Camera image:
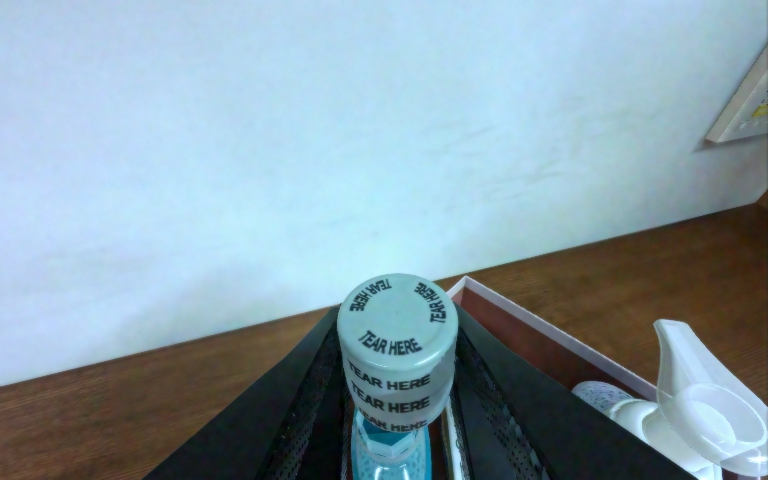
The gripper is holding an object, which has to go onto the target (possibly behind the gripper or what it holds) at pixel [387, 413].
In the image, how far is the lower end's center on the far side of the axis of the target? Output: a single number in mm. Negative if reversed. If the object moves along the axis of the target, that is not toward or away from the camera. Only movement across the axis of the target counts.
-4
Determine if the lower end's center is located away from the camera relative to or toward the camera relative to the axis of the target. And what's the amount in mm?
4 mm toward
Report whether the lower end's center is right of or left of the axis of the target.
Right
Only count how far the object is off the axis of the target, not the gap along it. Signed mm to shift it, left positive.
5 mm
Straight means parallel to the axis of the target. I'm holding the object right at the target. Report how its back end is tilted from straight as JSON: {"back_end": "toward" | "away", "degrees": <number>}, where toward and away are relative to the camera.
{"back_end": "away", "degrees": 4}
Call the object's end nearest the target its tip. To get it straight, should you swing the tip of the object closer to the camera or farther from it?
farther
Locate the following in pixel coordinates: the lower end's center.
(399, 378)
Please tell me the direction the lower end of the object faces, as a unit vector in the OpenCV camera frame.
[0.06, 0.81, 0.59]
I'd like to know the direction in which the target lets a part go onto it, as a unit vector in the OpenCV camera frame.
[0.05, 0.76, 0.64]
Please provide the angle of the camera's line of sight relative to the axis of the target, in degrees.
19
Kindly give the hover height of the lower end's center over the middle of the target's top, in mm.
39
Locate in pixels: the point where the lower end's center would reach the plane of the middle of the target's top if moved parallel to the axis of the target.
(401, 422)
